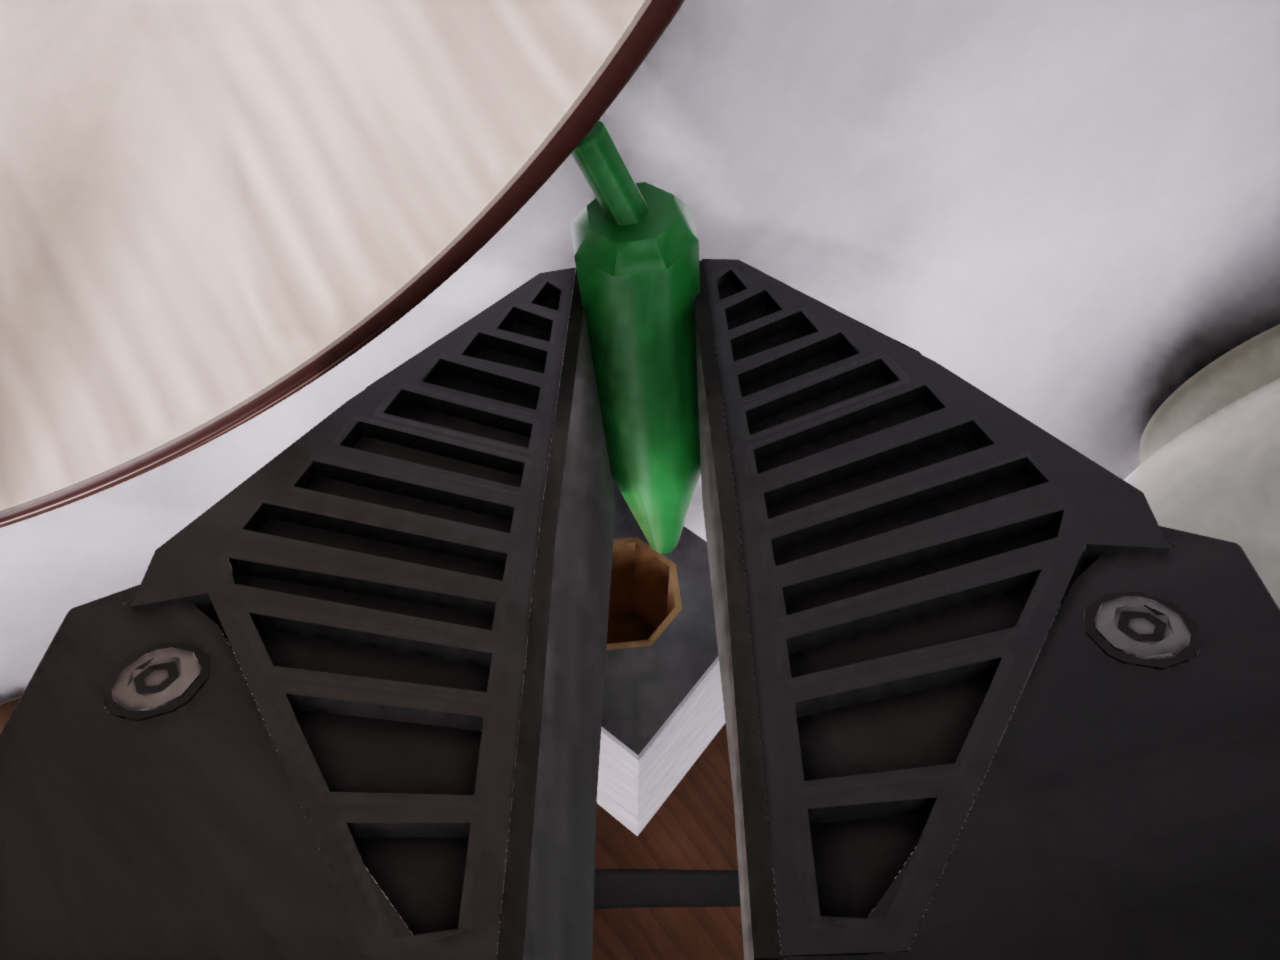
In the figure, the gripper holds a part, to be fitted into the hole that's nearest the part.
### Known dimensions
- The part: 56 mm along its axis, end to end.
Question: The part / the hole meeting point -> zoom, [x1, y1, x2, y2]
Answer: [440, 360, 840, 760]
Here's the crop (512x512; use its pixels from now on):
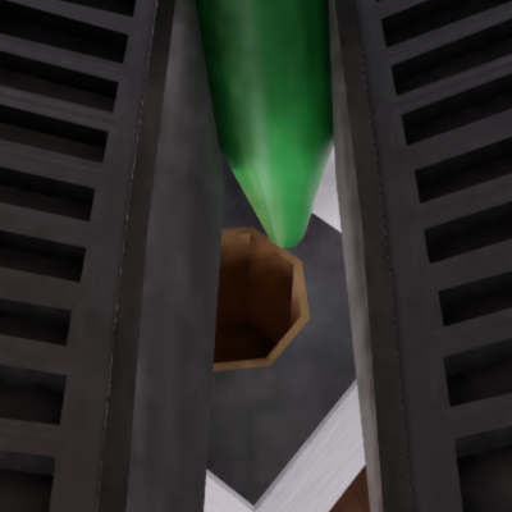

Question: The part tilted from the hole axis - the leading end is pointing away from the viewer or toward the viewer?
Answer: Toward

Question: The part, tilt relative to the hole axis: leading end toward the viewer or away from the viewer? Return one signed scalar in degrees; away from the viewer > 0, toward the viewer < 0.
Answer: -6

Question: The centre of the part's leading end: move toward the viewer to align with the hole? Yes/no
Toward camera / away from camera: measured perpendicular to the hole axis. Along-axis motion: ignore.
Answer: Yes

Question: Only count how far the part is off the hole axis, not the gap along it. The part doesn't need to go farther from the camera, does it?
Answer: No, it doesn't.

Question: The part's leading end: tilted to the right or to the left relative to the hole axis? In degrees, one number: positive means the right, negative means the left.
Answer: 5

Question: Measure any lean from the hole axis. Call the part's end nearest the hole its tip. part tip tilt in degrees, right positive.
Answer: 5
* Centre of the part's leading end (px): (287, 235)
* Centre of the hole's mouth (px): (229, 297)
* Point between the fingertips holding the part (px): (268, 52)
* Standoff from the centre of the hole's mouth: 3.9 mm
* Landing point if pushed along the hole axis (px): (285, 255)
